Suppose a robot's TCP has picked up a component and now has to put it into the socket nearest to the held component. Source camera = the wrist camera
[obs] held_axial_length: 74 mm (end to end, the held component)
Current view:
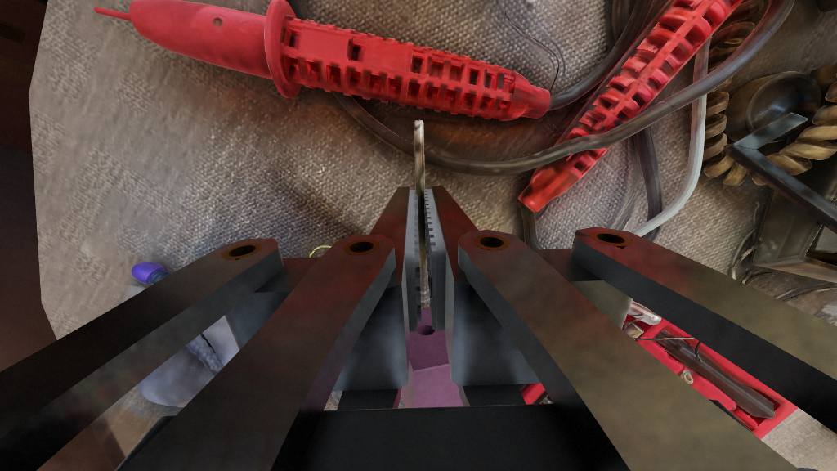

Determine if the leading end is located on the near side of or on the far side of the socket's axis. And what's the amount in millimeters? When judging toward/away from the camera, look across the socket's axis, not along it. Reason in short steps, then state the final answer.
Leading end at x=423, y=300, socket at x=425, y=330
Gap along the axis ≈ 20.4 mm
Pushed straight in, it lands at x=424, y=340
Its miss has a component of 10.5 px to the near side
Scale that way ≈ 1.28 px/mm
Offset = 10.5 / 1.28 = 8.2 mm
Answer: 8.2 mm to the near side
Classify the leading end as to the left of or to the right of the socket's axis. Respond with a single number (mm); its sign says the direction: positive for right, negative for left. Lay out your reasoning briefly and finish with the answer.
Leading end at x=423, y=300, socket at x=425, y=330
Gap along the axis ≈ 20.4 mm
Pushed straight in, it lands at x=424, y=340
Its miss has a component of 1.3 px left
Scale that way ≈ 2.1 px/mm
Offset = 1.3 / 2.1 = 0.6 mm
Answer: -0.6
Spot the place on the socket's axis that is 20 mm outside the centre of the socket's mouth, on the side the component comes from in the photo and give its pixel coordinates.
x=424, y=292
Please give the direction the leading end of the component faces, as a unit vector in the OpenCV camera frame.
[0.03, 0.96, 0.26]
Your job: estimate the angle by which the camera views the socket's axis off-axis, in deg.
56
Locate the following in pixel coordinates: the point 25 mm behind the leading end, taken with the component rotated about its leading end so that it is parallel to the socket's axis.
x=422, y=245
